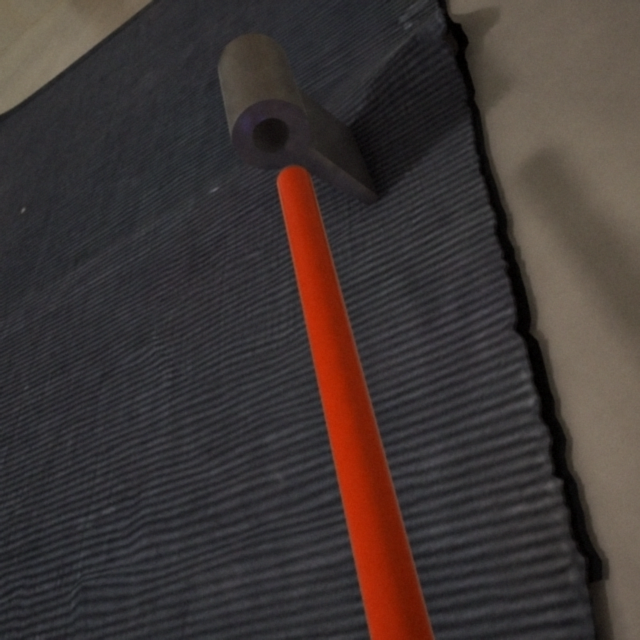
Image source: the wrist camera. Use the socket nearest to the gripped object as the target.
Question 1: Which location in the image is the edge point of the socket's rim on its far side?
[276, 152]
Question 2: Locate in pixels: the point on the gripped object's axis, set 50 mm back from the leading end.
[328, 328]
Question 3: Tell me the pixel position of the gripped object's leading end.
[293, 179]
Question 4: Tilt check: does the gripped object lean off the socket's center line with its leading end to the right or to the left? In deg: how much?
Right, 1°
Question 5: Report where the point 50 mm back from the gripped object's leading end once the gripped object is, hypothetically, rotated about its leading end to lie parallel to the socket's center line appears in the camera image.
[336, 329]
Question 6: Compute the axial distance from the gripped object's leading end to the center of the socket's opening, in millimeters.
28.5 mm
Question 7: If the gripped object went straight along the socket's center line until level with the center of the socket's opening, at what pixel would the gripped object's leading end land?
[276, 119]
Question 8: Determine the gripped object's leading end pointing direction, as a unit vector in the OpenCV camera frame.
[-0.16, -0.69, 0.71]
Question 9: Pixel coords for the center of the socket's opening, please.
[271, 135]
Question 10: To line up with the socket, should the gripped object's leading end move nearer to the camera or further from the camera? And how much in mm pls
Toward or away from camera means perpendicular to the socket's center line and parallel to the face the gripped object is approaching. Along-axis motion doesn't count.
Further, 4.4 mm
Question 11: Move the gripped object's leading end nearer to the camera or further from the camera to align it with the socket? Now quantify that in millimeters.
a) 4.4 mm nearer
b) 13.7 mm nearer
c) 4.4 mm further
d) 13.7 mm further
c
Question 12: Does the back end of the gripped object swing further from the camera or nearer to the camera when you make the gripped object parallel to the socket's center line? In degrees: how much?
Further, 1°
